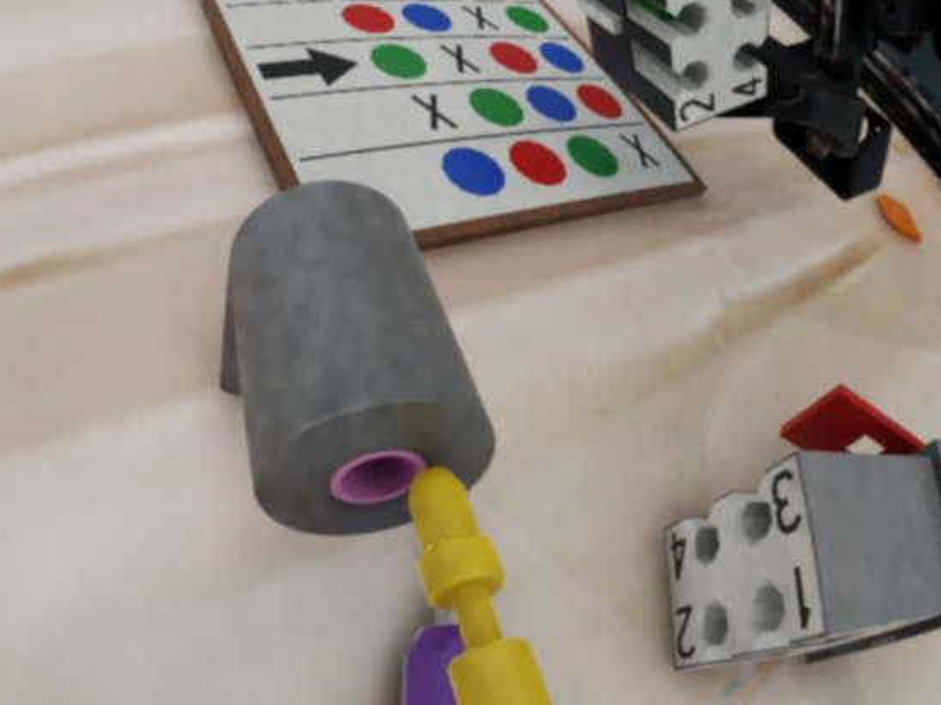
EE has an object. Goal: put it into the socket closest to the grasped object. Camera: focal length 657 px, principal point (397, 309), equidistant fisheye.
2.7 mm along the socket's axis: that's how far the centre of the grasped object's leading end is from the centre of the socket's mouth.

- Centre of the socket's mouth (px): (378, 478)
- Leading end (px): (430, 478)
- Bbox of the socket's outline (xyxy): [339, 456, 416, 498]
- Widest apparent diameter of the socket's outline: 79 px
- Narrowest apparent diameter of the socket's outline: 39 px
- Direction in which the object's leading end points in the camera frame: [-0.22, -0.63, 0.75]
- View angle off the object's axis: 56.5°
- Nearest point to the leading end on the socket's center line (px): (383, 495)
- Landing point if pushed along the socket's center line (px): (425, 461)

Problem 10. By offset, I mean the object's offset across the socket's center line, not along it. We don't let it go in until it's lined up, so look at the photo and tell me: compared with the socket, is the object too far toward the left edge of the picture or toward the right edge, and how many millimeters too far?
Toward the right edge, 7 mm

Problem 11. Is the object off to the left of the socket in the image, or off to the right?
It's off to the right.

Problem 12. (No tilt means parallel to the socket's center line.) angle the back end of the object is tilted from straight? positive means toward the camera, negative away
+4.9°

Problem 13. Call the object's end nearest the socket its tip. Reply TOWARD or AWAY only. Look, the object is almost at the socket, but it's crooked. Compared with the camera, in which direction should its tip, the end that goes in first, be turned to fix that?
TOWARD

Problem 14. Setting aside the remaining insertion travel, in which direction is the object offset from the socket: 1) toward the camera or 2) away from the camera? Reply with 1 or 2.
1

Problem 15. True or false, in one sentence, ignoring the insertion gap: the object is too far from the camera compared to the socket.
False, it is not too far from the camera.
